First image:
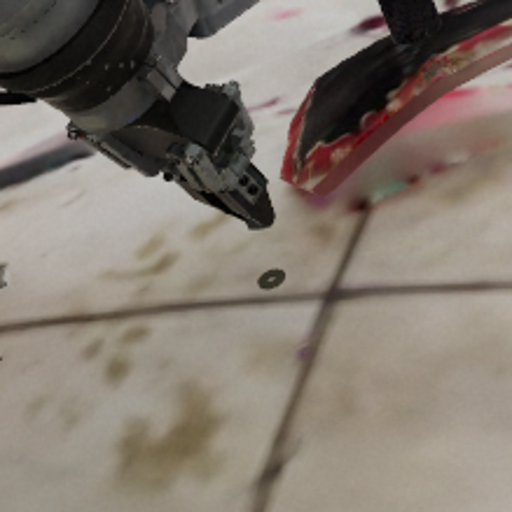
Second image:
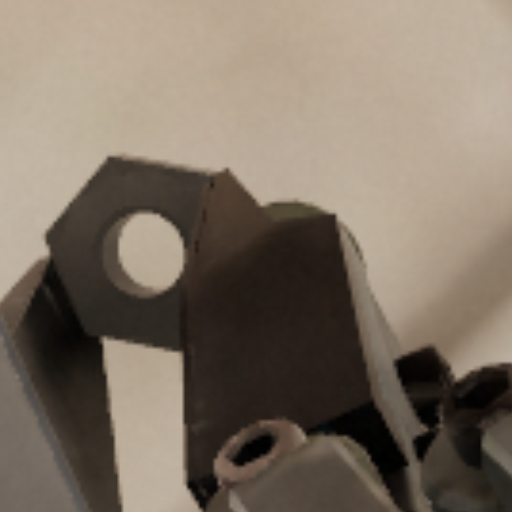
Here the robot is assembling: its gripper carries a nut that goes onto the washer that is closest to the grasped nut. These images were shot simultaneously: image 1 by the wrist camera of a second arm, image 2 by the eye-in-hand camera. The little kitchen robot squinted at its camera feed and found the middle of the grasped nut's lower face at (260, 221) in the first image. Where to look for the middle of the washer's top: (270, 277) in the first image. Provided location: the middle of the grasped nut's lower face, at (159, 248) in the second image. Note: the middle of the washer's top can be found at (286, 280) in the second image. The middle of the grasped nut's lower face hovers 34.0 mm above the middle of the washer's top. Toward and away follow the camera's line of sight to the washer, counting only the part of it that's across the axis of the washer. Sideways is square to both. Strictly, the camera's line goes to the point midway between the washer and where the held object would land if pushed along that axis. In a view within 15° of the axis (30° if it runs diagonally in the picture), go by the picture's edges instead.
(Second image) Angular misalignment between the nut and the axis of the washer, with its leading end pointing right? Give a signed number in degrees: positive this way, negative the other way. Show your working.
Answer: Leading end at (159, 248)
10 mm back along its center line: (137, 256)
If it were straight, that would be at (124, 261)
The difference has a component of 12.9 px right
At about 11.7 px/mm, that's 12.9 / 11.7 = 1.1 mm
Its rear end leans asin(1.1 / 10) = 6° that way, so its leading end points left
Final answer: -6
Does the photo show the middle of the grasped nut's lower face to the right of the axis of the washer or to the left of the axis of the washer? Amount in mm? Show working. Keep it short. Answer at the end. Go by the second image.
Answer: Leading end at (159, 248), washer at (286, 280)
Gap along the axis ≈ 34.0 mm
Pushed straight on, it lands at (254, 211)
Its miss has a component of 32.1 px left
Scale that way ≈ 9.57 px/mm
Offset = 32.1 / 9.57 = 3.4 mm
Final answer: left, 3.4 mm
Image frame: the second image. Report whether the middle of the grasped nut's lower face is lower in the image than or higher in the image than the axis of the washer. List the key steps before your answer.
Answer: Leading end at (159, 248), washer at (286, 280)
Gap along the axis ≈ 34.0 mm
Pushed straight on, it lands at (254, 211)
Its miss has a component of 67.4 px toward the top of the picture
Scale that way ≈ 9.78 px/mm
Offset = 67.4 / 9.78 = 6.9 mm
Final answer: higher
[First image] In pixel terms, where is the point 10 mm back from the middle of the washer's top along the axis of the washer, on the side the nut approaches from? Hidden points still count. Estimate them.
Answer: (265, 264)
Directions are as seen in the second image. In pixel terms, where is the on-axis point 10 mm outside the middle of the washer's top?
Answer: (262, 292)
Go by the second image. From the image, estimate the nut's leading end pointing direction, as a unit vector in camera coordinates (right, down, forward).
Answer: [0.17, -0.02, 0.98]
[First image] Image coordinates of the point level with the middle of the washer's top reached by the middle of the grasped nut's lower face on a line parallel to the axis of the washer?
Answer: (279, 268)
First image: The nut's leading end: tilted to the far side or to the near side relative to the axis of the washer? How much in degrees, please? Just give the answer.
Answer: far side, 6 degrees
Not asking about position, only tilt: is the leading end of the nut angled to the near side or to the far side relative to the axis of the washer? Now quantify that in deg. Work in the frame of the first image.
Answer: far side, 6 degrees
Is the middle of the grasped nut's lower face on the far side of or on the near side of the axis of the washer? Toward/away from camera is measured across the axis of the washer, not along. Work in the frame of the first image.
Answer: far side
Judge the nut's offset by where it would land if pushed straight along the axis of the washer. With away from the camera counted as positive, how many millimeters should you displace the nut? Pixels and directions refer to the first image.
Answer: -4.7 mm
